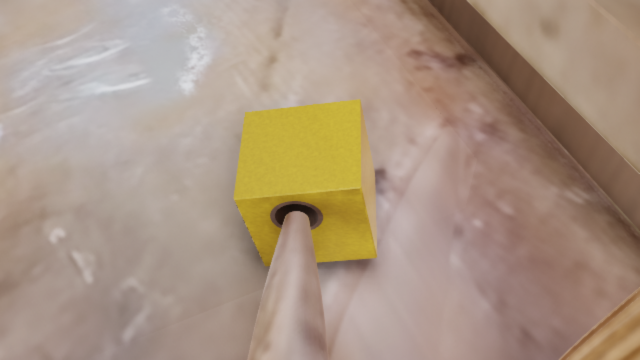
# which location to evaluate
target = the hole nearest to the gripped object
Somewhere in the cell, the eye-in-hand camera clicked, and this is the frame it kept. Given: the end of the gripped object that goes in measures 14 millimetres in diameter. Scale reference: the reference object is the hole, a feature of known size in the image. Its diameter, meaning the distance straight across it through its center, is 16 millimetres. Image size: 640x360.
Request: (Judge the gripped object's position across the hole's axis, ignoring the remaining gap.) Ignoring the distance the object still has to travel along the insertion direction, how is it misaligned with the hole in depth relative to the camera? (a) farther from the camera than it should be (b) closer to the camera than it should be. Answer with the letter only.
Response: b
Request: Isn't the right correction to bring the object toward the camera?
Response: No
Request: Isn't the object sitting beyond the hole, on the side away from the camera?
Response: No
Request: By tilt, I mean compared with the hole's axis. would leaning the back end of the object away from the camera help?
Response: yes
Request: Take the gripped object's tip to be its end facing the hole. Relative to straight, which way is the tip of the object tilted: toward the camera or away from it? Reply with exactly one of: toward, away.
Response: away
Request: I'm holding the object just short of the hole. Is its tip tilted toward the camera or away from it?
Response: Away from the camera.
